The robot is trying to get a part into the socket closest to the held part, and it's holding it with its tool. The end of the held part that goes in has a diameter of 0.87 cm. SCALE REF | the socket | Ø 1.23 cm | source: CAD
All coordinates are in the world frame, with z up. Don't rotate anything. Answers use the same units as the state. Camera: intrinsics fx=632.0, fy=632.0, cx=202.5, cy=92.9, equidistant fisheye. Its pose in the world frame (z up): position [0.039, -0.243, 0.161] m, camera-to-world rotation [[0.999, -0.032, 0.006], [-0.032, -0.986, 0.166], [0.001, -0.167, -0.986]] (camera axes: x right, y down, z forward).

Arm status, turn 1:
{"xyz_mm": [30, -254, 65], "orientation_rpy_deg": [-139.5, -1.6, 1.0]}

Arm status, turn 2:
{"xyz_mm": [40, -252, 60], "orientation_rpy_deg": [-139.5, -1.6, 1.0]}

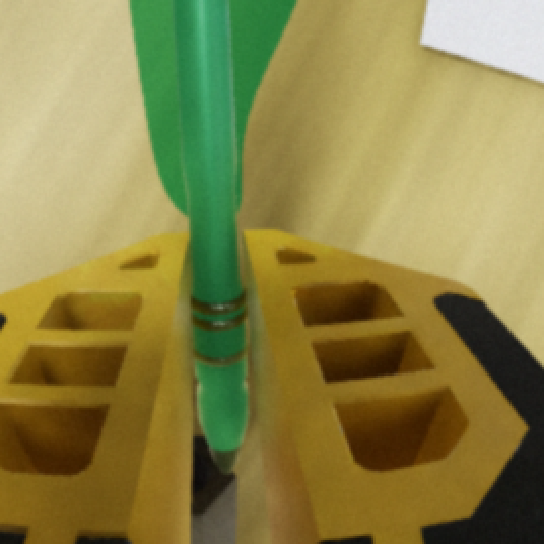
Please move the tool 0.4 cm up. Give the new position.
[40, -252, 64]
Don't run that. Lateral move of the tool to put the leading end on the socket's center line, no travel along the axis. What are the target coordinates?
[31, -251, 58]
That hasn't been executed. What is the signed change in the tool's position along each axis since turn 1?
[10, 2, -5]
